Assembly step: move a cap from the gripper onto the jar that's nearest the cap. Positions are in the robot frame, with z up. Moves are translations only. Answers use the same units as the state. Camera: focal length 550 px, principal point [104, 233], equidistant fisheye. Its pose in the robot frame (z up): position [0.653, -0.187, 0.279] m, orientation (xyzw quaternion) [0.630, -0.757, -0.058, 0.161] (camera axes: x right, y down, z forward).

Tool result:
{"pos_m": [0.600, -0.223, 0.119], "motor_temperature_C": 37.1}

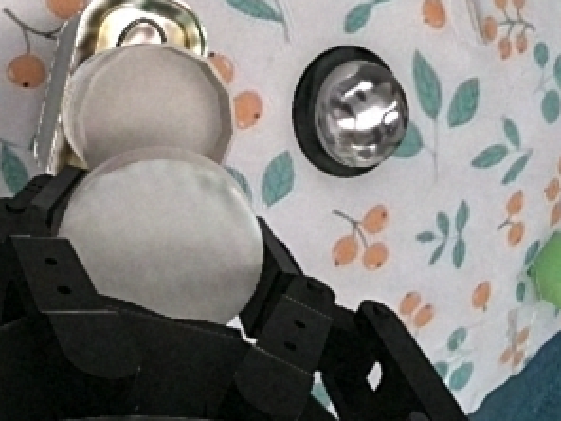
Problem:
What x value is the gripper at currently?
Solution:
0.600
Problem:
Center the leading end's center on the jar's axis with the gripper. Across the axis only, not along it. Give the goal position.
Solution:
[0.630, -0.232, 0.119]
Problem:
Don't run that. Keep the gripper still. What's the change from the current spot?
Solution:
[0.000, 0.000, 0.000]
